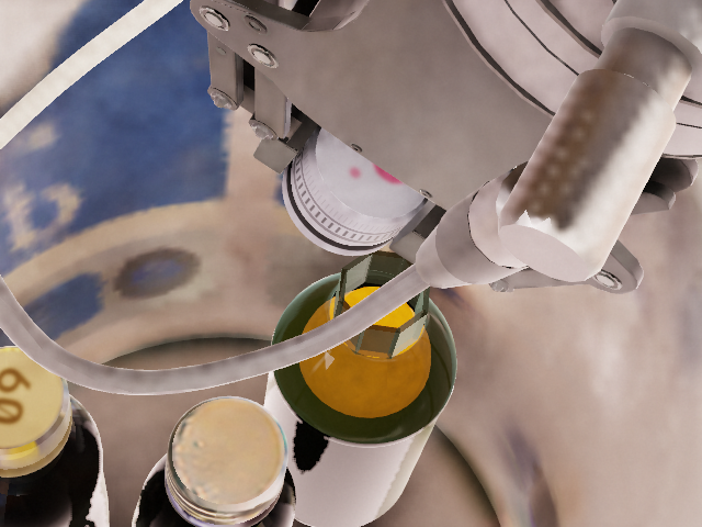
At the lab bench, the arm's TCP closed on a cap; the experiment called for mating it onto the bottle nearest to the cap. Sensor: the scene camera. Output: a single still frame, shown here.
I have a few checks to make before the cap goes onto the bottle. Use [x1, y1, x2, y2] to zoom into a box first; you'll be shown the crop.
[160, 70, 530, 440]
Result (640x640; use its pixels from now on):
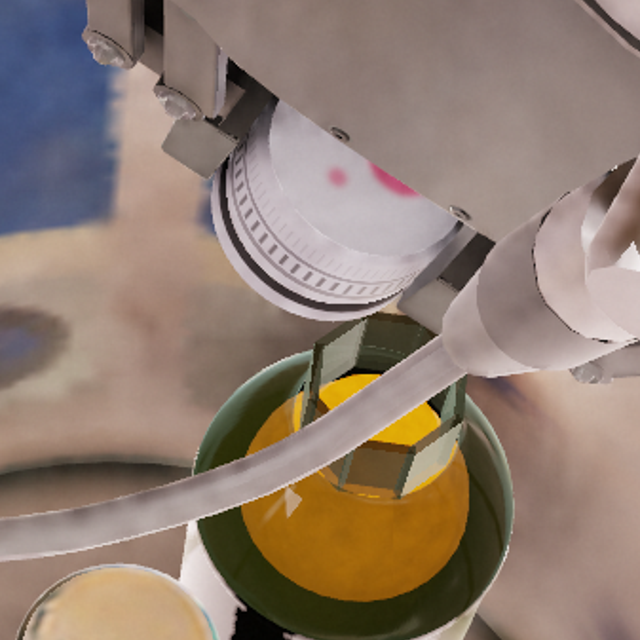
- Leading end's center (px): (318, 215)
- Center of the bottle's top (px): (388, 380)
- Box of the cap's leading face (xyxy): [210, 113, 422, 320]
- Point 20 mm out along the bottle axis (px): (411, 311)
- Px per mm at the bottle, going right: 7.1
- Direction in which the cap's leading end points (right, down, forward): [-0.36, 0.35, 0.87]
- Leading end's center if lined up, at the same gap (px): (429, 256)
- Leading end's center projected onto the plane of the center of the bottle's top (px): (288, 343)
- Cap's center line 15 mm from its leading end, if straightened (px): (333, 152)
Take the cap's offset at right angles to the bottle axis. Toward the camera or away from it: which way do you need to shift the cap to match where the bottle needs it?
Toward
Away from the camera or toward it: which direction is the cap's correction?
Toward the camera.
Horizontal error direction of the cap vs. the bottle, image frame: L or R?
L
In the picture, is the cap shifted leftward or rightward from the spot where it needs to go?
It's shifted leftward.
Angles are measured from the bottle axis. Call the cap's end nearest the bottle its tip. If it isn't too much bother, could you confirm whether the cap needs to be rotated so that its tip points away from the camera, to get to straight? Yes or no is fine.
No
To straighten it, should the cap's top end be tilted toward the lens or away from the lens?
Away from the lens, 3 degrees.
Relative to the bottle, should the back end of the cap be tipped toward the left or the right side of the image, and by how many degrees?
Toward the left side, 15 degrees
